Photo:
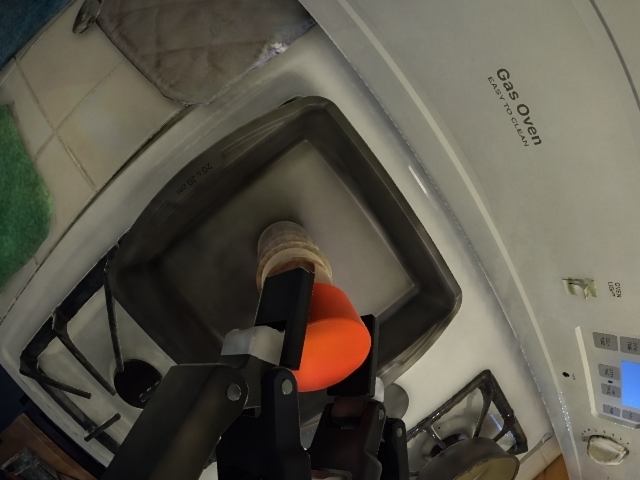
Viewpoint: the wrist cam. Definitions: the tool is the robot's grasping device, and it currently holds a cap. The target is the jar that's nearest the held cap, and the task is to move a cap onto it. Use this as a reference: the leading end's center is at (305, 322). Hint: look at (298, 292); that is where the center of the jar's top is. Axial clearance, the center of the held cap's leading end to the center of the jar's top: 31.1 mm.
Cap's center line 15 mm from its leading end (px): (315, 346)
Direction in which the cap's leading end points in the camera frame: [-0.31, -0.48, 0.82]
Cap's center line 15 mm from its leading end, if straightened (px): (309, 338)
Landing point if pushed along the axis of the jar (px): (298, 296)
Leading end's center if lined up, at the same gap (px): (305, 317)
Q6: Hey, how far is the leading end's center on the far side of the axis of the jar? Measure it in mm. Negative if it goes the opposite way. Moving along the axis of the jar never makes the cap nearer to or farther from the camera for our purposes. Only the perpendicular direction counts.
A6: 2
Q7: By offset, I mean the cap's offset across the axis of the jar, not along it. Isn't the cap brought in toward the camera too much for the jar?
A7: No
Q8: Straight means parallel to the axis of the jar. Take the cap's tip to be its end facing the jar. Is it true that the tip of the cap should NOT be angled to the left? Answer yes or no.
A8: yes
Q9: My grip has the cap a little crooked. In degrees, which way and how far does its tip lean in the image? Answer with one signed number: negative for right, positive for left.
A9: 5°
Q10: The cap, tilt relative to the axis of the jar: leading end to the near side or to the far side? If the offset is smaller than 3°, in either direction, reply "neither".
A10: Near side
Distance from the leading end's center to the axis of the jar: 2 mm
